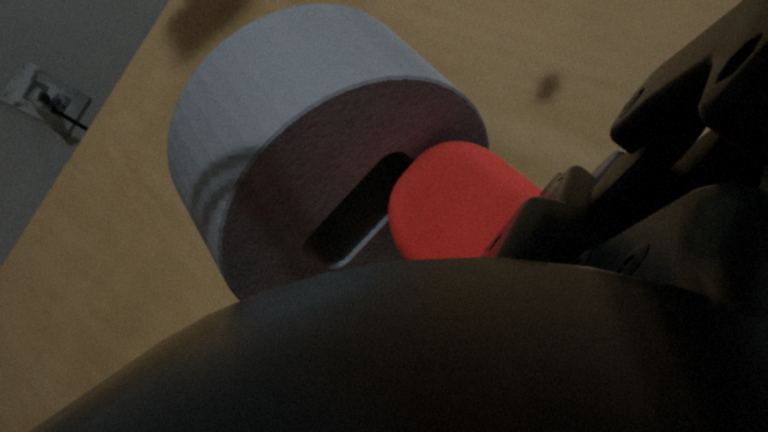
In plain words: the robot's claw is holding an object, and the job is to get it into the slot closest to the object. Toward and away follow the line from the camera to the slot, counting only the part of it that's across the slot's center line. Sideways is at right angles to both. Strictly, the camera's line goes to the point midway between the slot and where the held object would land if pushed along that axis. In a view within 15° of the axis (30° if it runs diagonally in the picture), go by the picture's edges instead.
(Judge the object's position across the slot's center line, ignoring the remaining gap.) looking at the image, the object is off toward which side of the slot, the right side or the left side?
the right side
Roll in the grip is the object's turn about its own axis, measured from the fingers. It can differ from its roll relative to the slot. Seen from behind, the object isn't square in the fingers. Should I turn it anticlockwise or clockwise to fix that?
anticlockwise
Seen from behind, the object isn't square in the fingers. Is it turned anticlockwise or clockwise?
clockwise
